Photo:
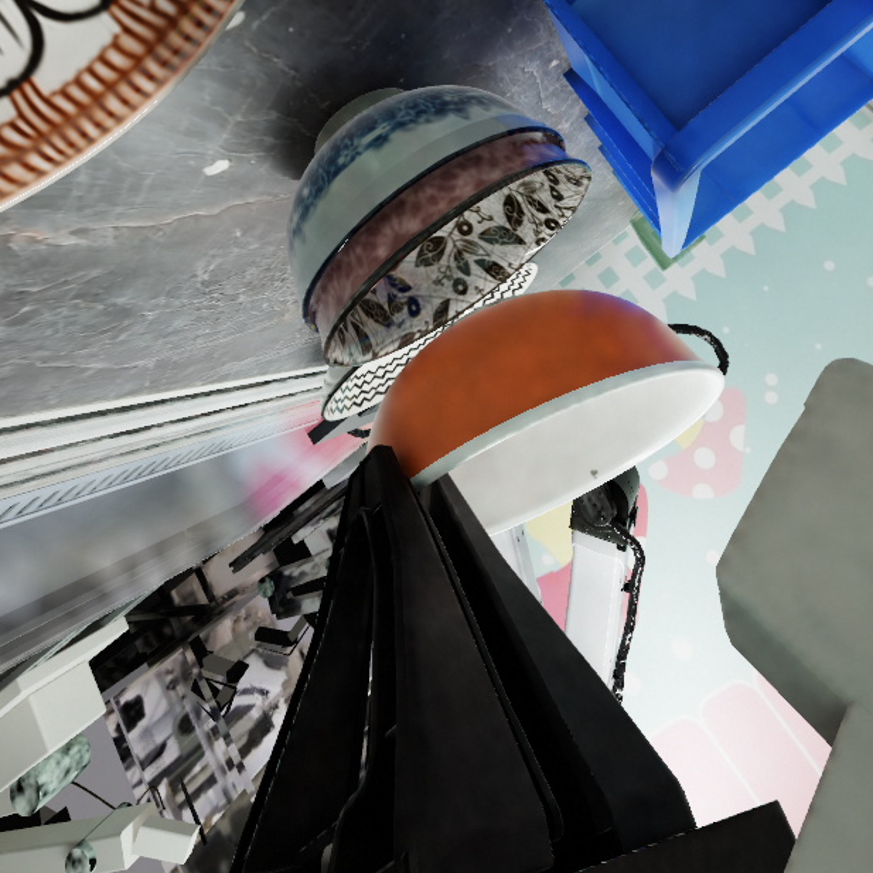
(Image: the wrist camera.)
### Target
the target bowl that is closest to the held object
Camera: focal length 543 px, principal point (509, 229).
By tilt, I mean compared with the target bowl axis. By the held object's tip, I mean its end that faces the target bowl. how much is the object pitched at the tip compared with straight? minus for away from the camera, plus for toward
-18°

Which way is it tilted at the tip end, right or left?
right
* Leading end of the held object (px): (496, 336)
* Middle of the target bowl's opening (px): (469, 270)
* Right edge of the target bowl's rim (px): (587, 183)
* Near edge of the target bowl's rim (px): (441, 227)
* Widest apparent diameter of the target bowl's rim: 314 px
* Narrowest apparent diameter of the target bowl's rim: 81 px
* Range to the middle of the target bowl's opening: 20.5 cm
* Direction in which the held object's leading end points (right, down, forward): [-0.38, -0.73, 0.57]
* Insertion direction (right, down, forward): [-0.59, -0.76, 0.27]
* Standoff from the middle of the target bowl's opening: 26 mm
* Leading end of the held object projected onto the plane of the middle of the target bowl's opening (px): (455, 279)
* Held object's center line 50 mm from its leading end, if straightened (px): (584, 458)
